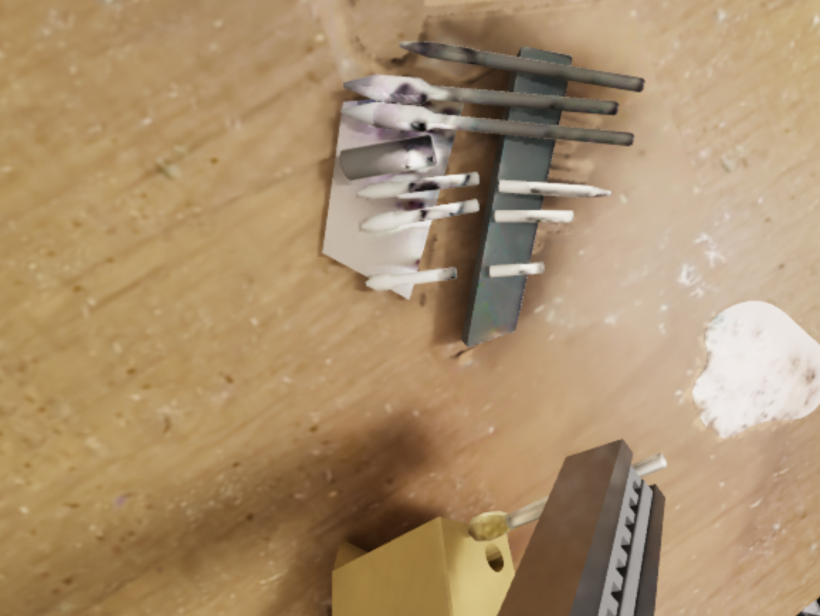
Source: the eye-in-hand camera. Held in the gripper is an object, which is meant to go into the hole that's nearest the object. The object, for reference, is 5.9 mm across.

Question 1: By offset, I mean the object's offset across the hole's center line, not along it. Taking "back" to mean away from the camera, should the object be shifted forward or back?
back
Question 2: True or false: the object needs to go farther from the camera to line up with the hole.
True
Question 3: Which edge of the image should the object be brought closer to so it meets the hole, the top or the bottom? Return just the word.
bottom
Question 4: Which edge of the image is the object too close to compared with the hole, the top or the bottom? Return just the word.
top
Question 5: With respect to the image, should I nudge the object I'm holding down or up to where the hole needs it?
down
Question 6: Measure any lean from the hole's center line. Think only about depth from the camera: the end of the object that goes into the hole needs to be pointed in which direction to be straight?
Toward the camera
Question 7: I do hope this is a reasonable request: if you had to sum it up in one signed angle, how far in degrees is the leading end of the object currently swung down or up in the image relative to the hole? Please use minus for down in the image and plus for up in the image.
+3°
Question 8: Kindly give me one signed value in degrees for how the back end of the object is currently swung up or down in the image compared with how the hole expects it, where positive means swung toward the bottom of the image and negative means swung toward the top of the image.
+3°
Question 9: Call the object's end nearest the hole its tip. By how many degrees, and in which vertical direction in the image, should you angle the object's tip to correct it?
3° down
